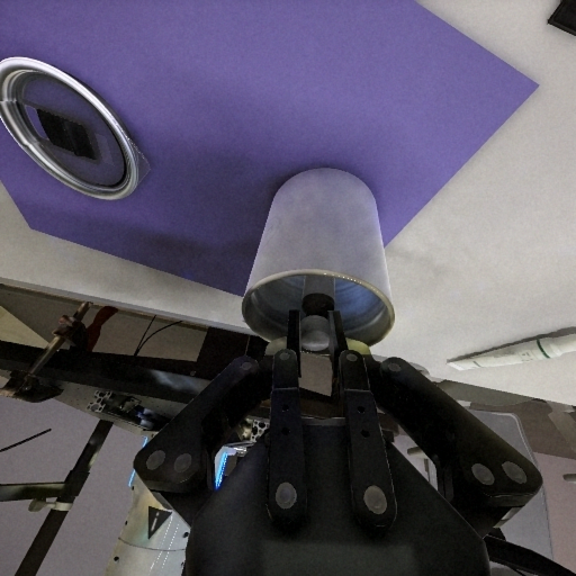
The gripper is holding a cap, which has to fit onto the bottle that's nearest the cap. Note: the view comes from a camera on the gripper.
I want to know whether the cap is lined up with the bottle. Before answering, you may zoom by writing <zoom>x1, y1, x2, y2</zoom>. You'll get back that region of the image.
<zoom>260, 260, 380, 380</zoom>
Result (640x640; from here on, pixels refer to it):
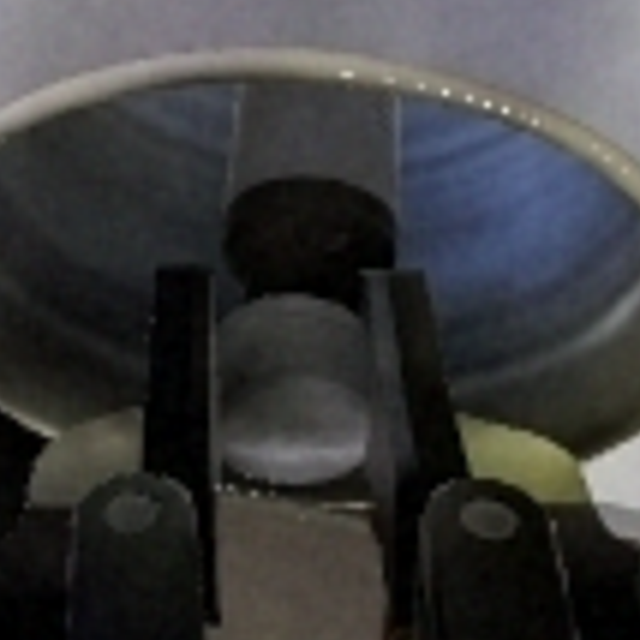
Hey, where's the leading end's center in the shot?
(290, 351)
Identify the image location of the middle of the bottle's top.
(304, 317)
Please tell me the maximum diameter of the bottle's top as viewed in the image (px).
123 px
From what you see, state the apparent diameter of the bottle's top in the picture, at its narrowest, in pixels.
65 px
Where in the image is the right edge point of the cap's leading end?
(373, 352)
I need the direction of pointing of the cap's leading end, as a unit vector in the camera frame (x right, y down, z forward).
[0.04, -0.64, 0.77]
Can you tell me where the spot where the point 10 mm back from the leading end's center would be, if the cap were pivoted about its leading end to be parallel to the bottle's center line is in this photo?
(285, 420)
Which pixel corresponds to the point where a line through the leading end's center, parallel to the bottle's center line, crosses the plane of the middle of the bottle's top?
(292, 319)
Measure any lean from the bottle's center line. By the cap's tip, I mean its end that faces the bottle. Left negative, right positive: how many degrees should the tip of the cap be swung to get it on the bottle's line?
5°
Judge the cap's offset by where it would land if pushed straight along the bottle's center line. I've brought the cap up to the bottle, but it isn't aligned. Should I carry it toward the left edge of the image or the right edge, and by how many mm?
The right edge, 1.5 mm
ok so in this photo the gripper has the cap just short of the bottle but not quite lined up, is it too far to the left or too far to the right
too far to the left
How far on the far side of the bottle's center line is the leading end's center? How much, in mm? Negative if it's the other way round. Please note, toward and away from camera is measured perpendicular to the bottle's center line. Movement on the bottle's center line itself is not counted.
0.7
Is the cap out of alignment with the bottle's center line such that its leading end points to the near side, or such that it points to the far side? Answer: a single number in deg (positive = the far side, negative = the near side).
11
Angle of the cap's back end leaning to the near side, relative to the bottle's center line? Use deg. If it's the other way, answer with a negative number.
11
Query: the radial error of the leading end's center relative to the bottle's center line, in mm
1.6 mm
